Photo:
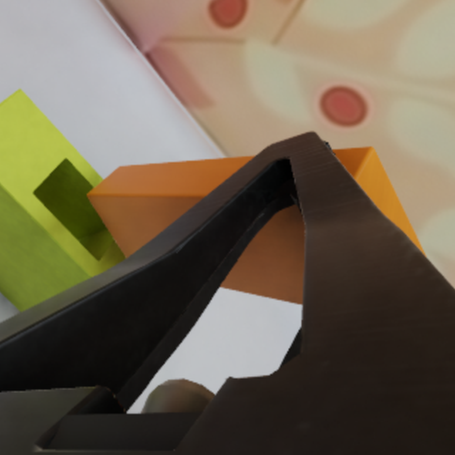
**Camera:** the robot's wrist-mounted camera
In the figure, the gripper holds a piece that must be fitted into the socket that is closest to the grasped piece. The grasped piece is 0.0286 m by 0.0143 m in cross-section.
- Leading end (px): (126, 216)
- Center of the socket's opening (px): (81, 208)
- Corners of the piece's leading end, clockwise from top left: (84, 194), (119, 165), (163, 235), (132, 269)
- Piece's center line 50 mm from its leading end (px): (238, 224)
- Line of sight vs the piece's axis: 32 degrees

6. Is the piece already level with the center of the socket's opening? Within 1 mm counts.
No
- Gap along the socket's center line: 12.8 mm
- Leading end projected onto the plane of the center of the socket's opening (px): (102, 225)

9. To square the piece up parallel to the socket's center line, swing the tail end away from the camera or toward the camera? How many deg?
Away, 9 degrees

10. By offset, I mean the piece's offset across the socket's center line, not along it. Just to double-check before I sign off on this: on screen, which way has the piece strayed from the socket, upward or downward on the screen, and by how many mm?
Downward, 7.5 mm

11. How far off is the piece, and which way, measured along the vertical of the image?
7.5 mm toward the bottom

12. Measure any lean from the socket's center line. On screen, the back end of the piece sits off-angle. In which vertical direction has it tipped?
Down

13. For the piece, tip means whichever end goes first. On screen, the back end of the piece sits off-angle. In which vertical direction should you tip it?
Up

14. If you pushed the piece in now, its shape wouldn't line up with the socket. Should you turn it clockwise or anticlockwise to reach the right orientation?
Turn it anticlockwise.

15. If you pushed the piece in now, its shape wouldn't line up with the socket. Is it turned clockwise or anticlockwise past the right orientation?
It's turned clockwise past it.

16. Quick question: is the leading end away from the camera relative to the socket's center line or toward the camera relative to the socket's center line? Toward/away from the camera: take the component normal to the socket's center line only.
Away

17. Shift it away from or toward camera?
Toward
